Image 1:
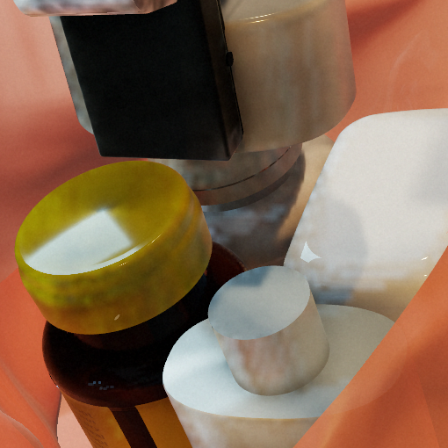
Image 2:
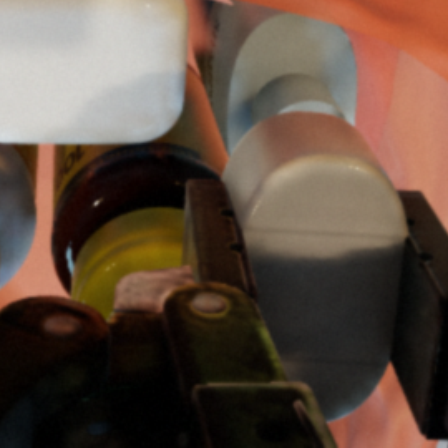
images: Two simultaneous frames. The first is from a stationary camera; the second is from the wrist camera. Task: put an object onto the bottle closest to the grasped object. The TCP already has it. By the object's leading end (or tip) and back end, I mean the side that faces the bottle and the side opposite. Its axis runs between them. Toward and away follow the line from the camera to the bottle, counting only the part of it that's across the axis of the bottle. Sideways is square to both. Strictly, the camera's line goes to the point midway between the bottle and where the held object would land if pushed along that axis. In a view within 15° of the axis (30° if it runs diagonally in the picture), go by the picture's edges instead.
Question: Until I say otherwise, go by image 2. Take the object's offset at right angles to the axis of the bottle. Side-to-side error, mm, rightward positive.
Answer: -9.3 mm

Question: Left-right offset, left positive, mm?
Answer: 9.3 mm

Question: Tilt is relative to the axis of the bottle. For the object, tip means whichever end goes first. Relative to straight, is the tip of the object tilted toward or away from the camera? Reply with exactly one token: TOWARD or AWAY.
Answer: AWAY
